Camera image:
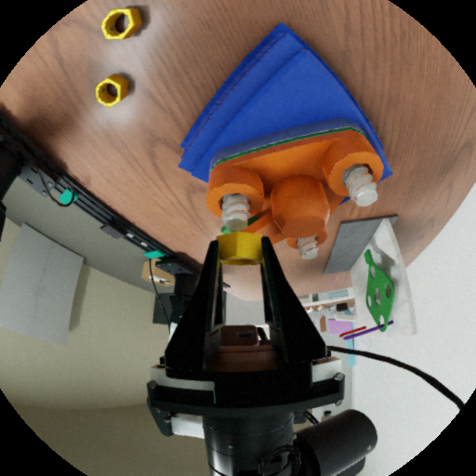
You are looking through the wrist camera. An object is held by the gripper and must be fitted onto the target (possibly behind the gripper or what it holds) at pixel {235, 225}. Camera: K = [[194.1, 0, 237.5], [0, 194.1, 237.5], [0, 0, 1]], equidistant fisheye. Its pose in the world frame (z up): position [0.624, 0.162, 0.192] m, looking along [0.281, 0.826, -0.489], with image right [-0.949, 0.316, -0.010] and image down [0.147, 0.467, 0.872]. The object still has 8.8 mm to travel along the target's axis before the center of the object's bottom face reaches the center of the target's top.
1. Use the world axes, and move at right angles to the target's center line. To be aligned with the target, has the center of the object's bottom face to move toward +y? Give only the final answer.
No
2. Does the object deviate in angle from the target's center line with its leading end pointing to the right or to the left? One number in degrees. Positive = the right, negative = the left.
0
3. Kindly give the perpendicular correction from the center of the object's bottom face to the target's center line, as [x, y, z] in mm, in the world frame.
[1.9, -4.7, 0.0]
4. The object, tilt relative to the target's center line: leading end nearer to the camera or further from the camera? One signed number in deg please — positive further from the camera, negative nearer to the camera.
-12
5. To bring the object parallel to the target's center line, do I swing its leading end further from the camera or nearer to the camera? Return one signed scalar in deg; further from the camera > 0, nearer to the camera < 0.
12
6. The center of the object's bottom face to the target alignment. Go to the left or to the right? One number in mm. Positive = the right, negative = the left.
-3.3
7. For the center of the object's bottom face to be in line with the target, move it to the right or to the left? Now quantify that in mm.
3.3 mm left
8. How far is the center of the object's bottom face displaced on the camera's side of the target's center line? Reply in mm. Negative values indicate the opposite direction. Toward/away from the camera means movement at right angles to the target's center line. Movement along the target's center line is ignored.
-3.8
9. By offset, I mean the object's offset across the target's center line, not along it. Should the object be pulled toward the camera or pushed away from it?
pulled
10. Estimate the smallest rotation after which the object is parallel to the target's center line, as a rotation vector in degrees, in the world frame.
[11, -4, 0]
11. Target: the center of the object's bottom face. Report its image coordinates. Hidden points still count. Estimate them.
[240, 239]
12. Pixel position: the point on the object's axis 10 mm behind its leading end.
[240, 253]
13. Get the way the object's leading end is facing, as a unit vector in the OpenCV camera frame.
[0.01, -0.95, 0.30]
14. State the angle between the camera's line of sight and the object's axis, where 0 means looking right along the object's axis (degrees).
73
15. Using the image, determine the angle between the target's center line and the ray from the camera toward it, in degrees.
57
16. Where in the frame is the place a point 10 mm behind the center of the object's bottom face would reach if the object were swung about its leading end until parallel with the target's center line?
[240, 252]
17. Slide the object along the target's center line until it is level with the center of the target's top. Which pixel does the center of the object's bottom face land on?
[240, 228]
